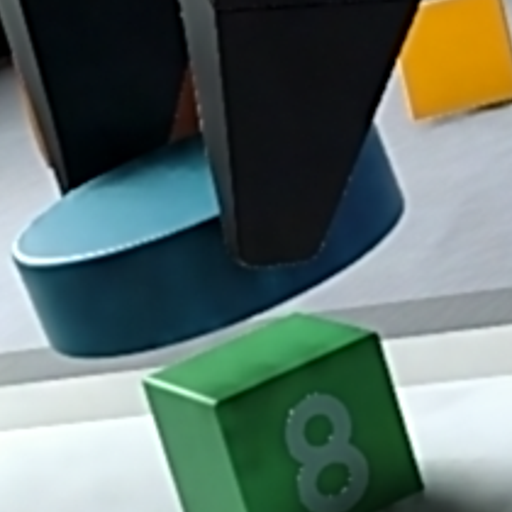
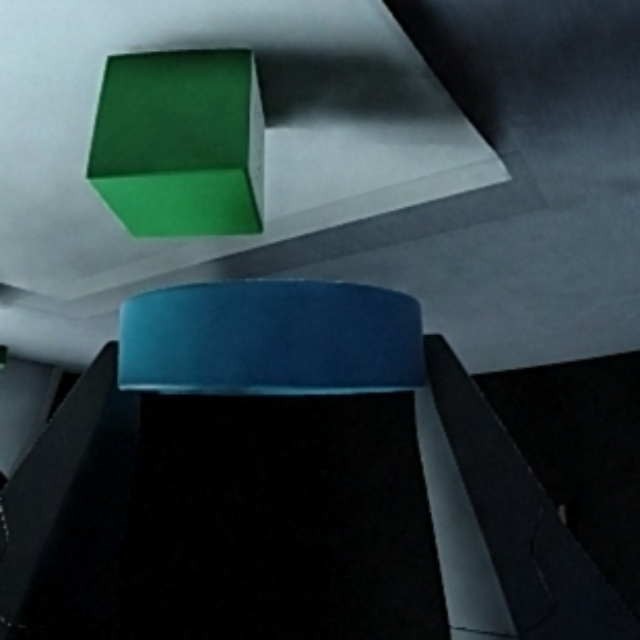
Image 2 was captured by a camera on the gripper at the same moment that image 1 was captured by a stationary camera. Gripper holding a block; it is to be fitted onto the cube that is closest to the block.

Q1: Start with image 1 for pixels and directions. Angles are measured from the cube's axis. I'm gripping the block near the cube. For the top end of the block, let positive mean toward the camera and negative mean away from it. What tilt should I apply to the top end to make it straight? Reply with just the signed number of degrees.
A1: -1.5
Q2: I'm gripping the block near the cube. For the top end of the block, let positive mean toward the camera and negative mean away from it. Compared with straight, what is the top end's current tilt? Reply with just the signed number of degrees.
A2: 1.5
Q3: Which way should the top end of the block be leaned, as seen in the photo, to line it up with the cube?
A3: Right
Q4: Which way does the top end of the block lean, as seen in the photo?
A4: Left
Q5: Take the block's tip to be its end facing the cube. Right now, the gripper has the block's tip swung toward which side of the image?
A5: Right
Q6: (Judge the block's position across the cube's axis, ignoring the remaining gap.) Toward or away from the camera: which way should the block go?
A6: Away from the camera
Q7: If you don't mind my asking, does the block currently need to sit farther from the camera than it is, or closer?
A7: farther
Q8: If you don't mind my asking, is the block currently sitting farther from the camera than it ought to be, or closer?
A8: closer
